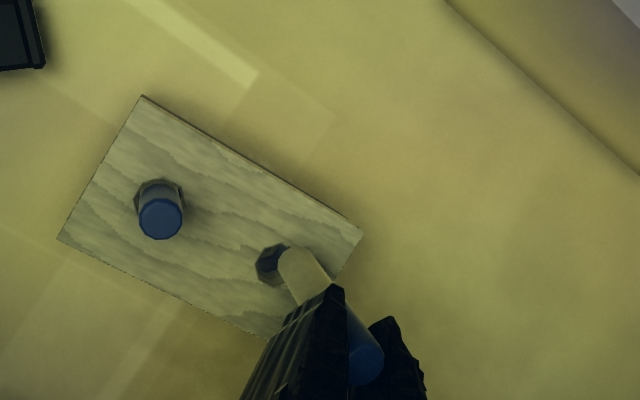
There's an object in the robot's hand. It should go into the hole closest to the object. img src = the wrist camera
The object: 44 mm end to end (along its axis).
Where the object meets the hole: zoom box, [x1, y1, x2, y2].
[230, 190, 350, 310]
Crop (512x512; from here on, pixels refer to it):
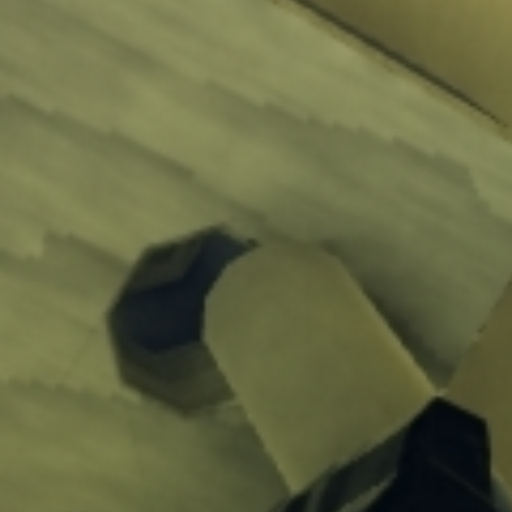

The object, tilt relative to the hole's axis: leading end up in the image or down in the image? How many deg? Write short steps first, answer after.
Leading end at [277, 311]
10 mm back along its center line: [328, 389]
If it were straight, that would be at [321, 369]
The difference has a component of 21.1 px down in the image
At about 18.09 px/mm, that's 21.1 / 18.09 = 1.2 mm
Its tail end leans asin(1.2 / 10) = 7° that way, so its leading end points up in the image
Final answer: up, 7 deg

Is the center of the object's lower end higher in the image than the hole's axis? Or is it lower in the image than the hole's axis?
higher

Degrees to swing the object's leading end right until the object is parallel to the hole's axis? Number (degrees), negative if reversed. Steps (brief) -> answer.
Leading end at [277, 311]
10 mm back along its center line: [328, 389]
If it were straight, that would be at [321, 369]
The difference has a component of 7.7 px right
At about 18.54 px/mm, that's 7.7 / 18.54 = 0.4 mm
Its tail end leans asin(0.4 / 10) = 2° that way, so its leading end points left
Final answer: 2
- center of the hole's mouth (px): [205, 324]
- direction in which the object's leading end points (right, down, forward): [-0.31, -0.31, 0.90]
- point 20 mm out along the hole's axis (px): [286, 448]
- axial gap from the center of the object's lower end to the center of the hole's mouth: 2.9 mm
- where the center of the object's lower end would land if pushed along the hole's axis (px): [266, 296]
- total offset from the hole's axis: 3.8 mm
